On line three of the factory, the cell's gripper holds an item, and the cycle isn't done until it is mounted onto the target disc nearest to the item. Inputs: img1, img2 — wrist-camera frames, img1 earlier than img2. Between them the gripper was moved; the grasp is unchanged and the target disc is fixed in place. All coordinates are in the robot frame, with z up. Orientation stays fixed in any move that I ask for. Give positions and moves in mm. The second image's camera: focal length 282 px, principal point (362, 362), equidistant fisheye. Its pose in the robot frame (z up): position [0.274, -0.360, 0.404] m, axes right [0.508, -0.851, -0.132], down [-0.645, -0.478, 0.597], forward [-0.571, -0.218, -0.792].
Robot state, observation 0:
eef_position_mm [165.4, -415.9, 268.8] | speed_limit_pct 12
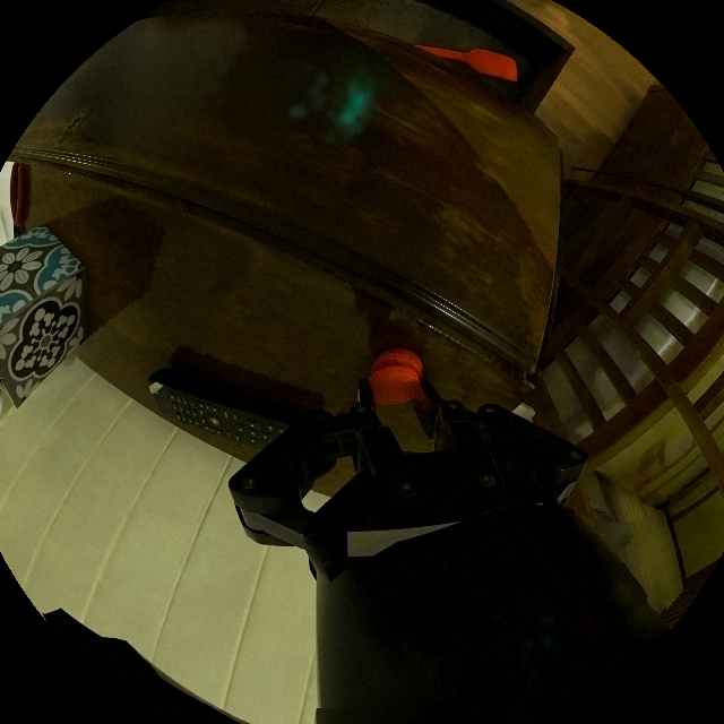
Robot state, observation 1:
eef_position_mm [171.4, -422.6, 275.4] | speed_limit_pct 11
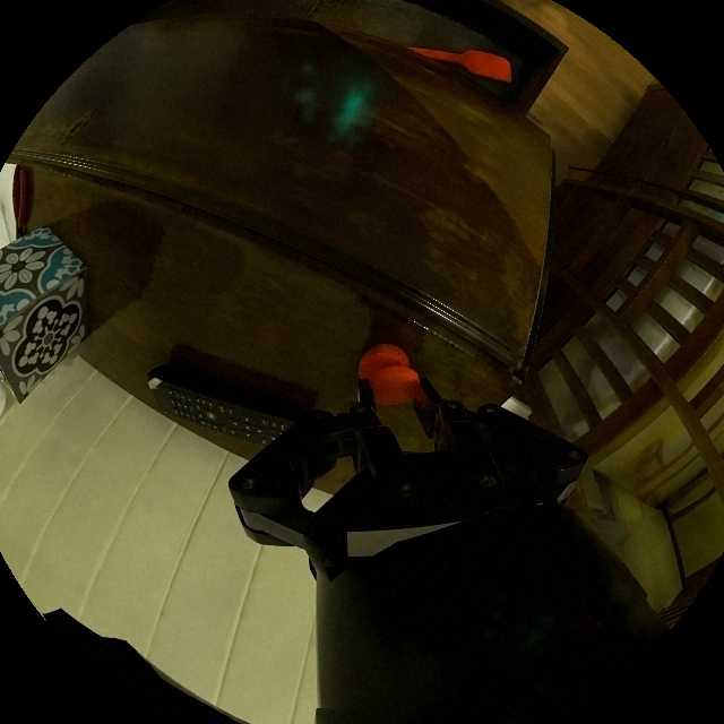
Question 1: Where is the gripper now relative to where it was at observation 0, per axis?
[6.0, -6.7, 6.6]
